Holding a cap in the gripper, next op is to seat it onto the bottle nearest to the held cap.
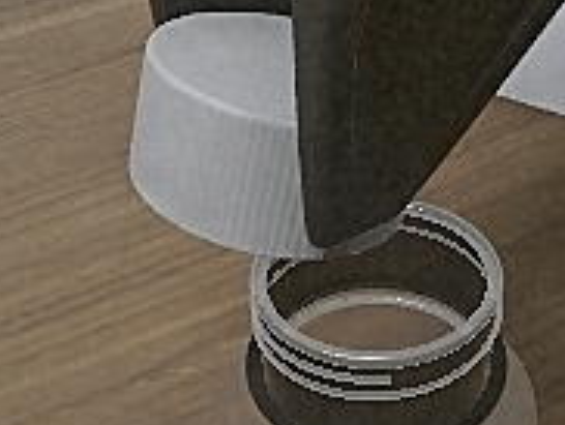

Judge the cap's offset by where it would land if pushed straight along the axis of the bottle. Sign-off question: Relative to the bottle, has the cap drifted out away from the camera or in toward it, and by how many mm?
Out away from the camera, 9 mm
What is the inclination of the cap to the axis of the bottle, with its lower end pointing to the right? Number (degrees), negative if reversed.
-13
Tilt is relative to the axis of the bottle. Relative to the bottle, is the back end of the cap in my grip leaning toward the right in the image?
Yes
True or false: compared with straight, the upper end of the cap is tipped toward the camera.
False
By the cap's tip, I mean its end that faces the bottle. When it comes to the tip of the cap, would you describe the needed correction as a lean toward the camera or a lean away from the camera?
Away
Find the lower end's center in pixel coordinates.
(265, 189)
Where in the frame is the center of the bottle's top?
(376, 269)
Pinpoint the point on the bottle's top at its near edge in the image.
(387, 361)
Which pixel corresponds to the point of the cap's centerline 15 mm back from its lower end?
(286, 87)
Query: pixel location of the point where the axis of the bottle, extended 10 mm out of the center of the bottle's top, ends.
(375, 209)
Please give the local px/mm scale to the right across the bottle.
7.8
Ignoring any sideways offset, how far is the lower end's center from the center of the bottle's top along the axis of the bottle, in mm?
7 mm
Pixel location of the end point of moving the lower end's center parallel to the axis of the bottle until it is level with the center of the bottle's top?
(269, 230)
